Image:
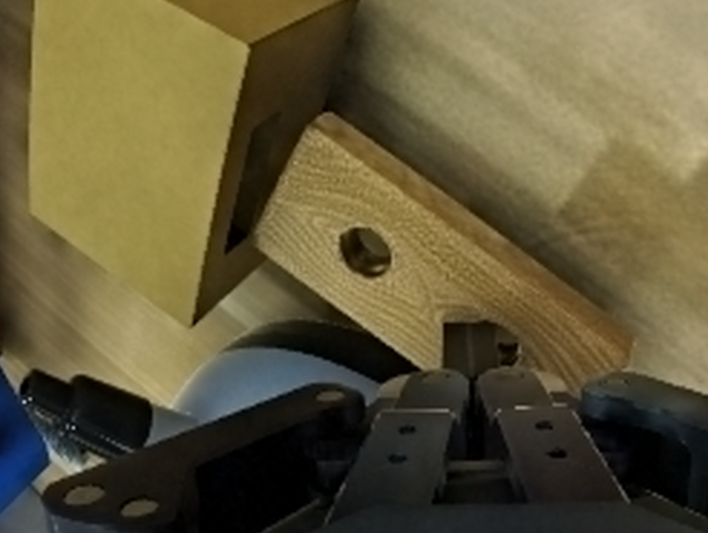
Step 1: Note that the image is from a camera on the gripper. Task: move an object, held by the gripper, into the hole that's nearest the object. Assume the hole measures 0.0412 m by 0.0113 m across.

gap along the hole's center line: 0.59 cm
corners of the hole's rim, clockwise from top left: [253, 127], [282, 108], [248, 235], [223, 257]
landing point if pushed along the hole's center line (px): [265, 165]
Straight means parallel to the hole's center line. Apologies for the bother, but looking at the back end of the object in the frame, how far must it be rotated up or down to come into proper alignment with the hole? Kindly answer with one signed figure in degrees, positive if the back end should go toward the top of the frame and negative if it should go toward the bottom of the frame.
+4°
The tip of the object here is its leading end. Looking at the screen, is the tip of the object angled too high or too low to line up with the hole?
Too high
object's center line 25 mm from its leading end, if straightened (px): [371, 231]
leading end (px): [285, 177]
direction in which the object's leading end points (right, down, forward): [-0.81, -0.59, -0.05]
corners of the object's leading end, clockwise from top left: [305, 123], [327, 107], [268, 223], [247, 242]
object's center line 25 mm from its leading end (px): [368, 238]
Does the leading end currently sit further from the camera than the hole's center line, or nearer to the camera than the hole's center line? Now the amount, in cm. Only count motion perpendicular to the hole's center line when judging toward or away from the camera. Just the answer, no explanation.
0.11 cm further
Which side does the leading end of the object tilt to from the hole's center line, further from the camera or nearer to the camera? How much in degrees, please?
7 degrees nearer
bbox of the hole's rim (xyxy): [223, 108, 282, 257]
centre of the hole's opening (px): [250, 186]
